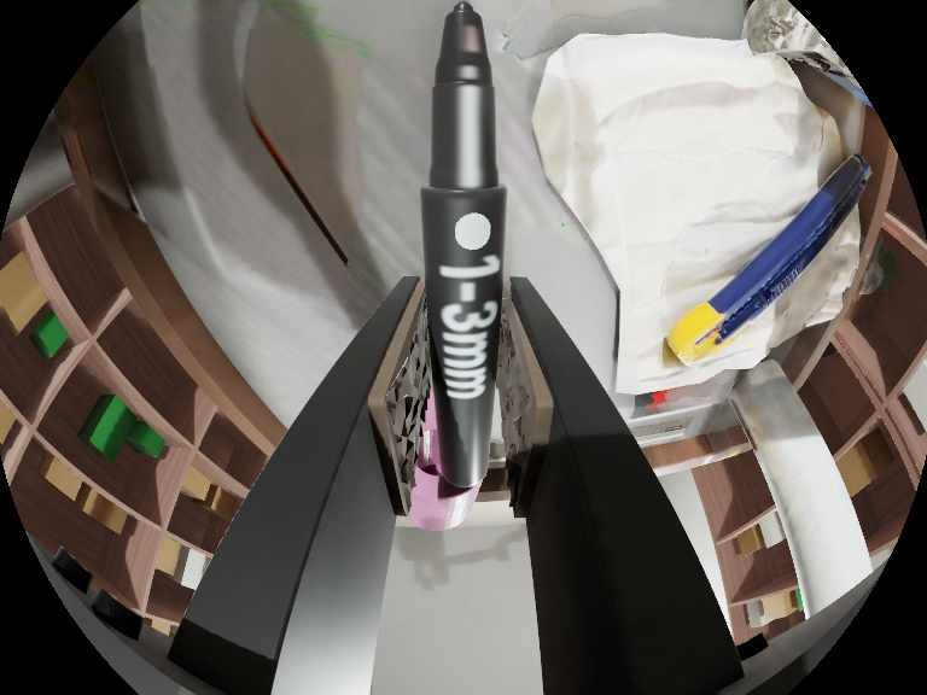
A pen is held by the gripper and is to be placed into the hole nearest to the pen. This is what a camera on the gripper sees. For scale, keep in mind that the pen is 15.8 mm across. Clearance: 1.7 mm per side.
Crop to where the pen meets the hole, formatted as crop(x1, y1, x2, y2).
crop(380, 380, 600, 600)
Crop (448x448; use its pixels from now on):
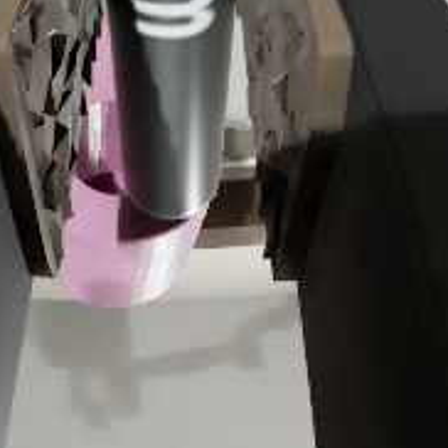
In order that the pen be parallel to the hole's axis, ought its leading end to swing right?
no
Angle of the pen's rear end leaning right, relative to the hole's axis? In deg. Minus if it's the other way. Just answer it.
-6
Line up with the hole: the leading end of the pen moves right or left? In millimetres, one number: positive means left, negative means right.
9.9
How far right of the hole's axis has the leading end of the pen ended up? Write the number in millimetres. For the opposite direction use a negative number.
9.9
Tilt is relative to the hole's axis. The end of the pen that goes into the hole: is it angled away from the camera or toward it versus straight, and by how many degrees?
Toward the camera, 6°
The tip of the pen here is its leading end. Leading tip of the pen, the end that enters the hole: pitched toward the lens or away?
Toward the lens
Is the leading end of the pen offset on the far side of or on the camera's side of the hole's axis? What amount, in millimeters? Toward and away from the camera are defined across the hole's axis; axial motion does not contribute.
6.8 mm to the camera's side
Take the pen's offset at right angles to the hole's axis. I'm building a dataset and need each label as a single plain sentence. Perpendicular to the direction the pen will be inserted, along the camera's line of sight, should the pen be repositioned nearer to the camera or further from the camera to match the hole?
It should be repositioned further from the camera.
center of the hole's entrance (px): (118,146)
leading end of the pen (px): (171,183)
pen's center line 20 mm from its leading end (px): (171,110)
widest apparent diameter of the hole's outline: 110 px
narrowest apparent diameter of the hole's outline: 95 px
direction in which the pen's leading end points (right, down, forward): [0.00, 0.80, 0.59]
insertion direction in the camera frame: [-0.10, 0.73, 0.68]
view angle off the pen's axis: 32°
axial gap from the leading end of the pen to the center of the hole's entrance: 2.0 mm
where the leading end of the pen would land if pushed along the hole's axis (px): (170,188)
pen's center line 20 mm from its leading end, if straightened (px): (185,123)
